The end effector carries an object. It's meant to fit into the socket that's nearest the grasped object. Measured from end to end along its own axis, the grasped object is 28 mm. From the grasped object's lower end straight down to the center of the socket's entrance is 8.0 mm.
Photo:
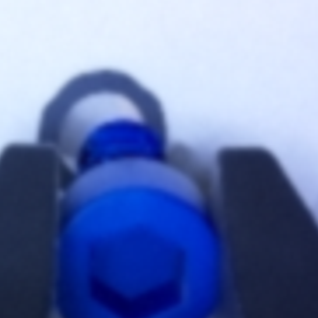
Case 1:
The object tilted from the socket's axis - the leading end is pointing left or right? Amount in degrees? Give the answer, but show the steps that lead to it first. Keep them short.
Leading end at [121, 160]
20 mm back along its center line: [131, 234]
If it were straight, that would be at [188, 223]
The difference has a component of 55.7 px left
At about 12.46 px/mm, that's 55.7 / 12.46 = 4.5 mm
Its tail end leans asin(4.5 / 20) = 13° that way, so its leading end points right
Answer: Right, 13°
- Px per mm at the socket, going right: 10.0
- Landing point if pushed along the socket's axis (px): [100, 140]
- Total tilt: 13°
